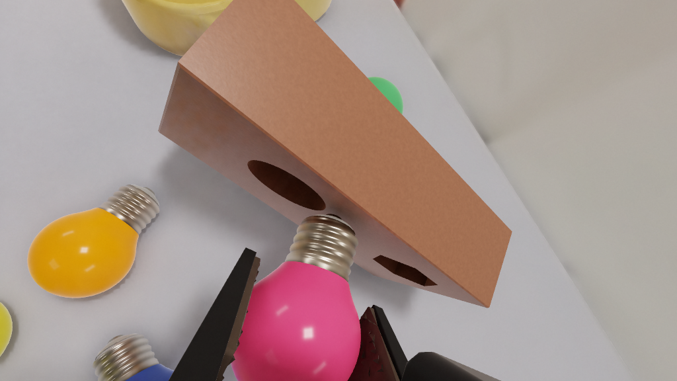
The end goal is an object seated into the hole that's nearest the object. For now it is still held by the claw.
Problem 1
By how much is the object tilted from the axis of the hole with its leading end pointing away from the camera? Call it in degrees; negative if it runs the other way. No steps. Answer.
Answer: +11

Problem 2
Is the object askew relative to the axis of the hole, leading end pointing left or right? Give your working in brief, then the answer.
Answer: Leading end at [334, 216]
50 mm back along its center line: [291, 347]
If it were straight, that would be at [270, 337]
The difference has a component of 20.5 px right
At about 2.89 px/mm, that's 20.5 / 2.89 = 7.1 mm
Its rear end leans asin(7.1 / 50) = 8° that way, so its leading end points left
Answer: Left

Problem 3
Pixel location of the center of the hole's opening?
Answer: [286, 187]

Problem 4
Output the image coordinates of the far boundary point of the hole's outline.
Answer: [284, 197]

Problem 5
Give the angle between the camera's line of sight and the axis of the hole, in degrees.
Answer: 75

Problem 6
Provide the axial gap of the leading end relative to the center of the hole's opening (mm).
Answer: 2.0

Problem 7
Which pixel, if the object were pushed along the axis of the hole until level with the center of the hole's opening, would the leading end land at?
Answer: [336, 212]
